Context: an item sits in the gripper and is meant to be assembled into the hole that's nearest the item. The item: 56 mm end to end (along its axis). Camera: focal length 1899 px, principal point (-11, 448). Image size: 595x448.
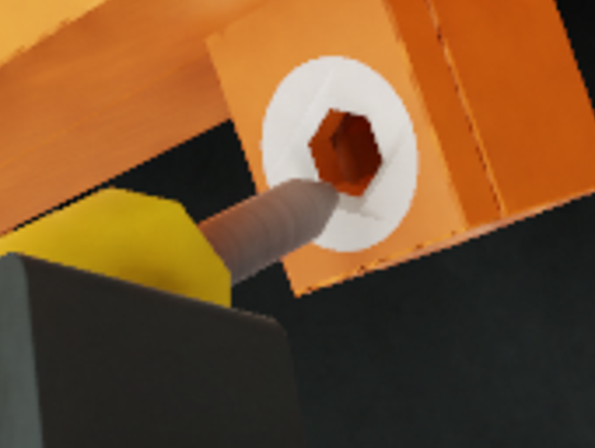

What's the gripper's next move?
Swing the item's tail end 8 deg toward the top of the picture and 4 deg to the far side, pivoting on its leading end. Move the item 2.7 mm toward the top of the picture. Then slide it straight in.
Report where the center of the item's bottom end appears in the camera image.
(327, 195)
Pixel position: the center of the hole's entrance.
(337, 155)
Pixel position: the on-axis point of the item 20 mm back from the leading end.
(172, 277)
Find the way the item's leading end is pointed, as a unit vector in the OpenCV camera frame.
[0.66, -0.37, 0.65]
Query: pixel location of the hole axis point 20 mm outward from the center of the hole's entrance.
(159, 201)
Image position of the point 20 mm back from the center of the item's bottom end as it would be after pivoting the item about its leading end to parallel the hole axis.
(147, 245)
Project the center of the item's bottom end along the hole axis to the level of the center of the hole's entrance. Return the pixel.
(344, 190)
